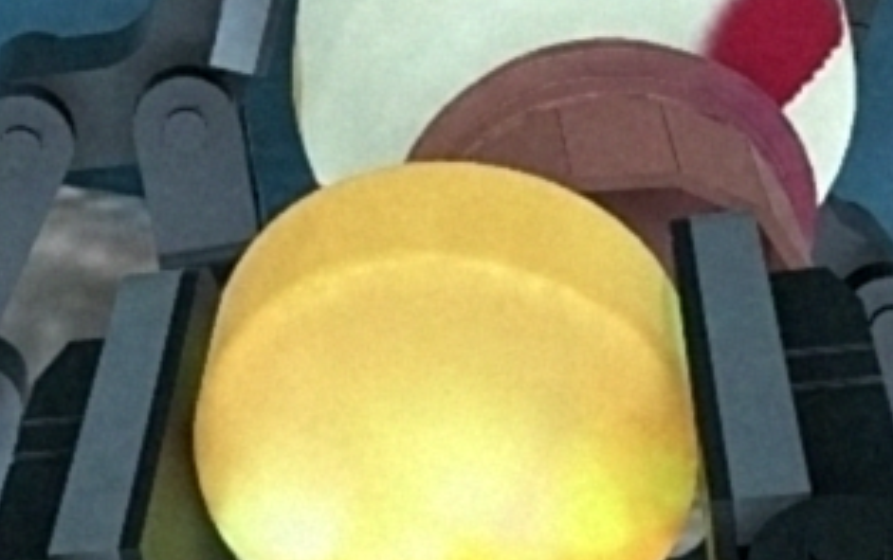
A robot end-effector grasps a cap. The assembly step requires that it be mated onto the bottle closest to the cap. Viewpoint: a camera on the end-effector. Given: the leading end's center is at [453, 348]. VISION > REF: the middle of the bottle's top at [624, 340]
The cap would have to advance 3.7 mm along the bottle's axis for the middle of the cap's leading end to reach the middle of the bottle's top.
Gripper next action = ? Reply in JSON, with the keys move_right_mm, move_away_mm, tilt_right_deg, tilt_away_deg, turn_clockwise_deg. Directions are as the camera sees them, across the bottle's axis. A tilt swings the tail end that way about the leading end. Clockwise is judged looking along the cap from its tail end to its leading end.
{"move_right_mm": 14.0, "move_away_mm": 4.3, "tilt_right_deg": 4, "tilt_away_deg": 2, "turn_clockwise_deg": 0}
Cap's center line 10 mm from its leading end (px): [450, 422]
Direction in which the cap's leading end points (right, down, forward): [0.09, -0.52, 0.85]
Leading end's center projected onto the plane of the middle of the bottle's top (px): [451, 322]
